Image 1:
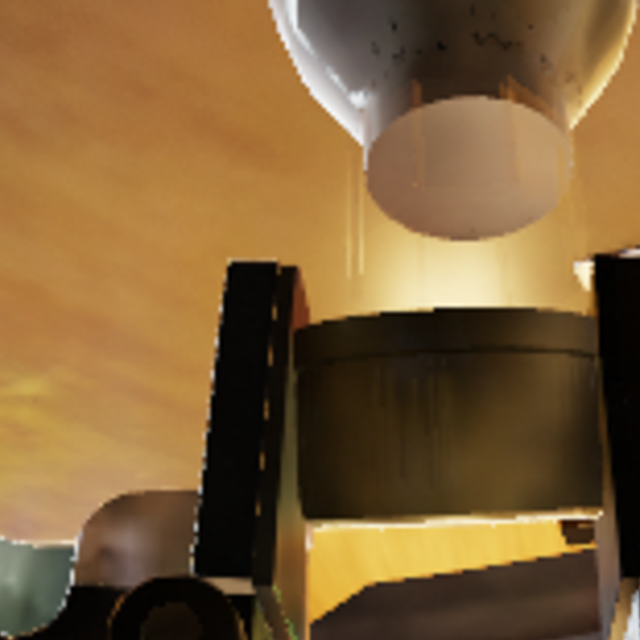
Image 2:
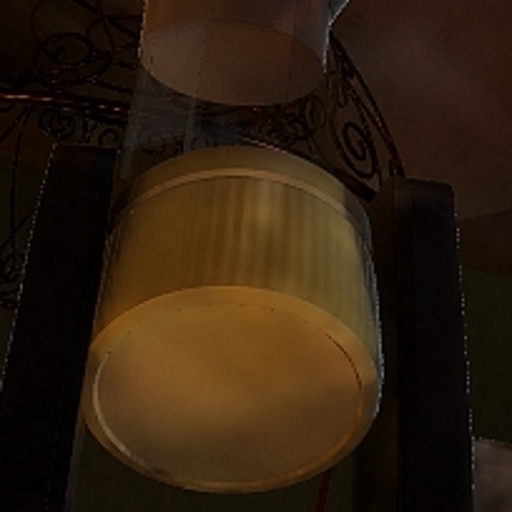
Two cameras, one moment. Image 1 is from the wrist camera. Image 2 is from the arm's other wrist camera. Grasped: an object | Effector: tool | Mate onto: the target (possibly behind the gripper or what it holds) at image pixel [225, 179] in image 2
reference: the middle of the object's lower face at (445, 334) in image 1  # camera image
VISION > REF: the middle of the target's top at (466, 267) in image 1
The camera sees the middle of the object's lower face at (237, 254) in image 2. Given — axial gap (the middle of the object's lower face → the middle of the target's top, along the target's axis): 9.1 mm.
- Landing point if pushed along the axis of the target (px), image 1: (442, 268)
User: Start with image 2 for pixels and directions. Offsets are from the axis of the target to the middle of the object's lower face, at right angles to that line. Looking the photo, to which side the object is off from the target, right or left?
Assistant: Right
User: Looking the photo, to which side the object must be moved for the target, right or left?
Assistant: Left
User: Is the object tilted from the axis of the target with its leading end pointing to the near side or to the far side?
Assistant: Far side
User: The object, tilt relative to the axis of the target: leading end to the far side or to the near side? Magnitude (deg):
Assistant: 27° to the far side
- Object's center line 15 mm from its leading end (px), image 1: (452, 475)
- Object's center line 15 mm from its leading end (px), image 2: (231, 360)
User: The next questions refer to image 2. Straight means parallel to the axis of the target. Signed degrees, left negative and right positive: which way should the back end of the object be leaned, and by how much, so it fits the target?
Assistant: -2°
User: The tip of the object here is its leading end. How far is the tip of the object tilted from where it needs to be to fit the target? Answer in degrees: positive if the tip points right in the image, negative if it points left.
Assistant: -2°
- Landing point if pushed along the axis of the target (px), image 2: (245, 181)
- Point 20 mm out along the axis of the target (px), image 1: (476, 419)
